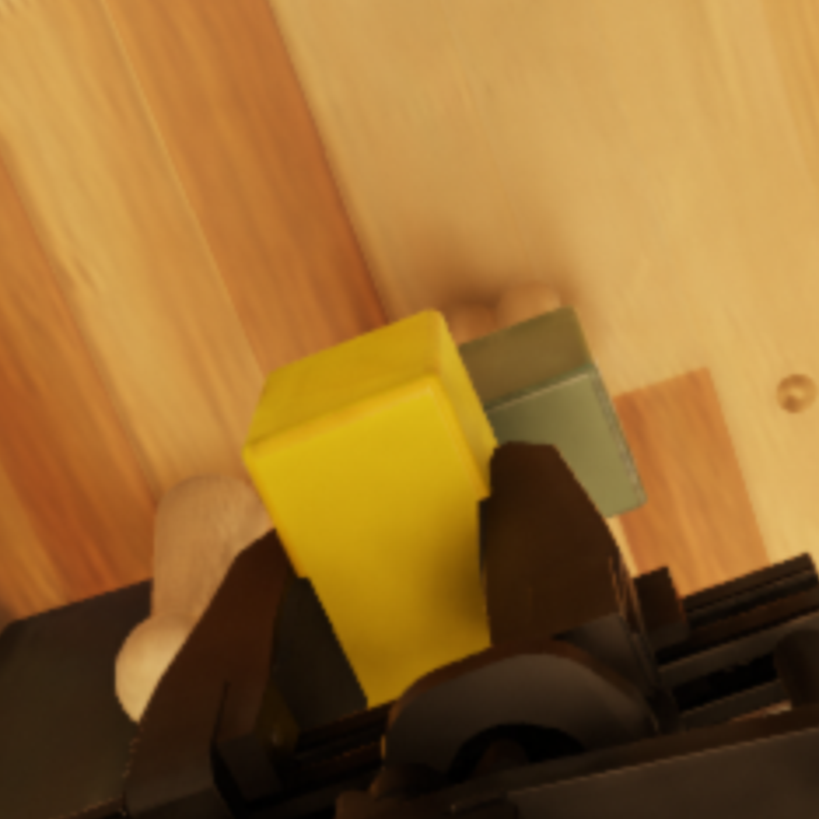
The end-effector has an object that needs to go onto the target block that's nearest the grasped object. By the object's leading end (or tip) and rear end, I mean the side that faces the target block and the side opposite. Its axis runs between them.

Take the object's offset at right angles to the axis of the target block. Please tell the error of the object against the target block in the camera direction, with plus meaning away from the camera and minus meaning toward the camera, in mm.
-4.0 mm

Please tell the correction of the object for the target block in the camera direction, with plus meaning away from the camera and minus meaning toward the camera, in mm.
+4.0 mm

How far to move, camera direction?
4.0 mm away from the camera.

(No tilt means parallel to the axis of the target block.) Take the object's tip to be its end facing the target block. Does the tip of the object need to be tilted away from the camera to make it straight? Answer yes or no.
no

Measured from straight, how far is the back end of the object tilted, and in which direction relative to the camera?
2.9°, toward the camera

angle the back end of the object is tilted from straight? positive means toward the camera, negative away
+2.9°

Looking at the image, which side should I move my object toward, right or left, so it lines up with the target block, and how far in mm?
Right, 19.5 mm

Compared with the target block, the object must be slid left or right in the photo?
Right
